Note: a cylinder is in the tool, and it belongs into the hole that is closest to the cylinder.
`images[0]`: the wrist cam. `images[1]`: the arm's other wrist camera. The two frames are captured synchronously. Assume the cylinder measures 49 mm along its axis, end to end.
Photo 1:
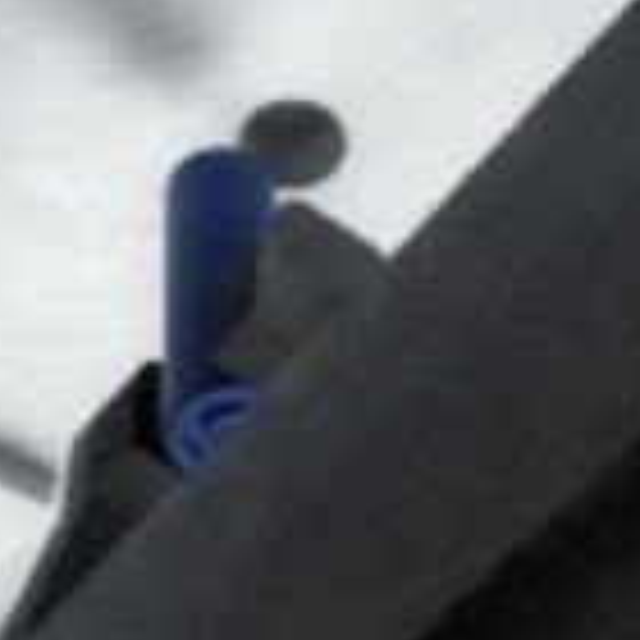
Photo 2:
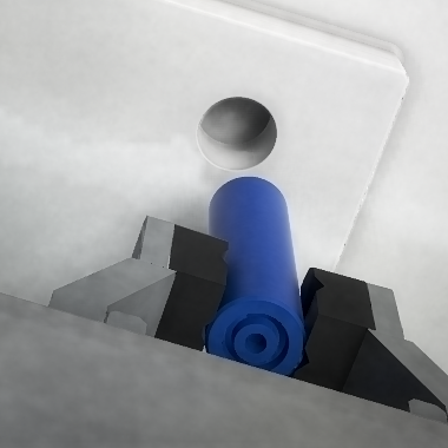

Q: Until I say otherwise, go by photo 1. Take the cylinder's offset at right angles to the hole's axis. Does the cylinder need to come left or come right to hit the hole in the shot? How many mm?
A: Right, 10.5 mm
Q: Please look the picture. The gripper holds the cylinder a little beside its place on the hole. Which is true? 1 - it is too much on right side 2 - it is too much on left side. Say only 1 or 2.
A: 2
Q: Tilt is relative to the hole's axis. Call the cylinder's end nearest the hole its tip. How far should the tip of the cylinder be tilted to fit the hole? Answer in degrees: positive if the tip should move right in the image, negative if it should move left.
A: +4°
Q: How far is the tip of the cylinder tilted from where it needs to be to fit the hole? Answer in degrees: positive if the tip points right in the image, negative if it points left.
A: -4°
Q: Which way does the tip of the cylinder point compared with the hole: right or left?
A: Left
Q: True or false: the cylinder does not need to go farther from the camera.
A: False
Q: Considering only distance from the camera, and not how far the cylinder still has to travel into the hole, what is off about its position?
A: It is too close to the camera
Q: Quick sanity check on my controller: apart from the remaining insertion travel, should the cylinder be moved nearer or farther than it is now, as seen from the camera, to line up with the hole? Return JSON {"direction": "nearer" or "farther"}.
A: {"direction": "farther"}
